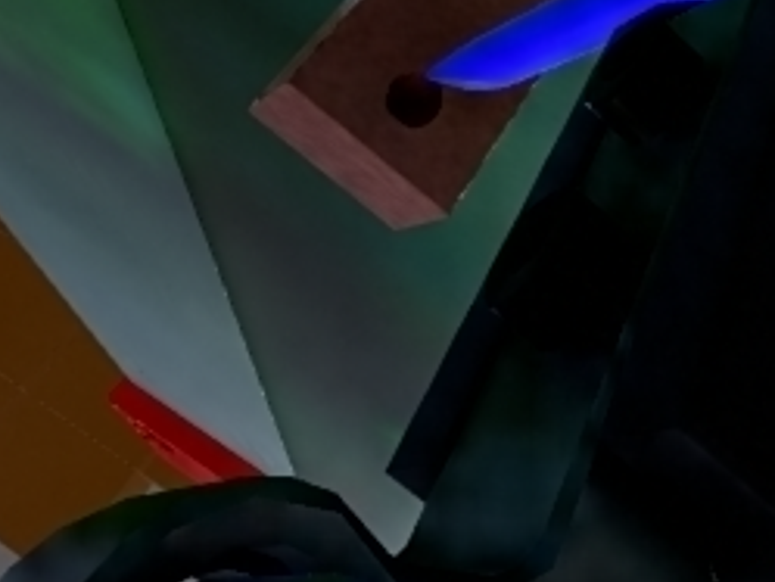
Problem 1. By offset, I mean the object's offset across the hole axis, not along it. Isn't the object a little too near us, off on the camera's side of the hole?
No
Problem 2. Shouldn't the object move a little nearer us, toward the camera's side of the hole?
Yes
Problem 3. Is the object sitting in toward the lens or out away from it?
out
